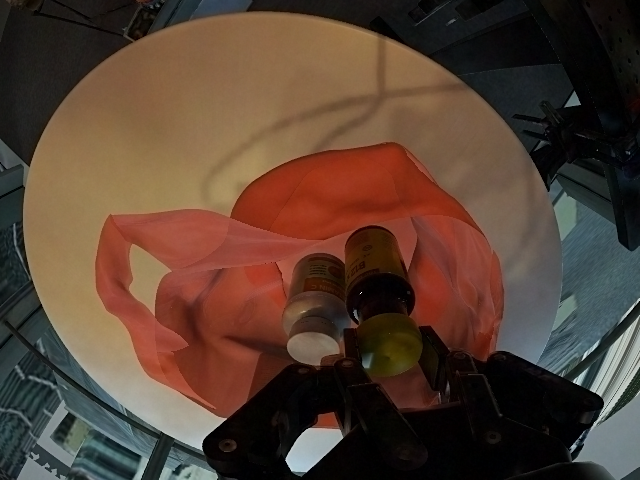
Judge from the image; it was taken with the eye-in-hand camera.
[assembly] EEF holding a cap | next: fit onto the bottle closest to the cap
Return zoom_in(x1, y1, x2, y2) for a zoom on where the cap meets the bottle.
zoom_in(320, 270, 440, 390)
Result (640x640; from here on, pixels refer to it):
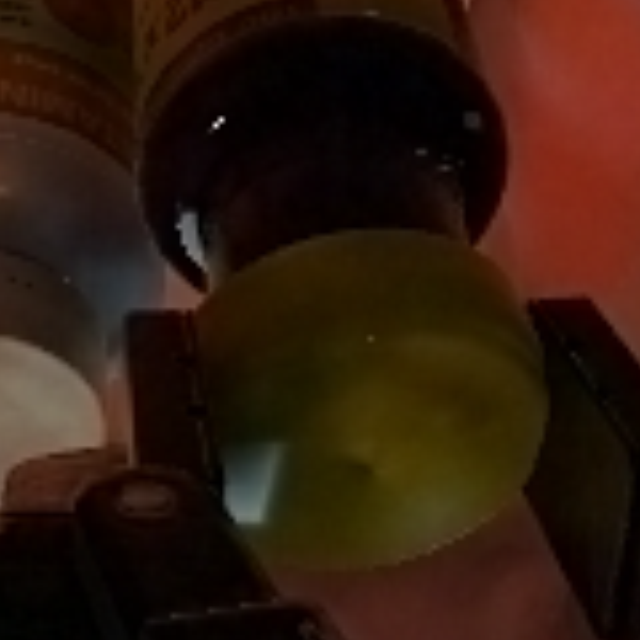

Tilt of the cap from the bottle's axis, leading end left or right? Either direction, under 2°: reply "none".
left

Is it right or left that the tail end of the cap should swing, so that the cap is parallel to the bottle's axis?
left

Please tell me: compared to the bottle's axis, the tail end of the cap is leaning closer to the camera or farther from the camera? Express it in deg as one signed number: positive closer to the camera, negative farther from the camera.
1

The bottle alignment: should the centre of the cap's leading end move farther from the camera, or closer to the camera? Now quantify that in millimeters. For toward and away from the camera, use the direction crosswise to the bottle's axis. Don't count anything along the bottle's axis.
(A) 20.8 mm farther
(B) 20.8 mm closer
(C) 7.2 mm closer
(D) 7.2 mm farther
D

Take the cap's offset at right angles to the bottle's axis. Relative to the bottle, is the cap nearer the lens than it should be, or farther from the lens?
Nearer

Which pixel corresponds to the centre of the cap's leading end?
(350, 364)

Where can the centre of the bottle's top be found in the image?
(346, 324)

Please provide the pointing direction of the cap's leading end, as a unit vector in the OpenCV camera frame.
[0.01, -0.45, 0.89]

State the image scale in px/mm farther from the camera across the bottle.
5.7

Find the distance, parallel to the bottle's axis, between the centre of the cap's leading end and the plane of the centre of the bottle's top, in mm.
13.0 mm

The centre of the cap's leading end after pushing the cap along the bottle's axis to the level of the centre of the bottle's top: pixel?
(338, 282)
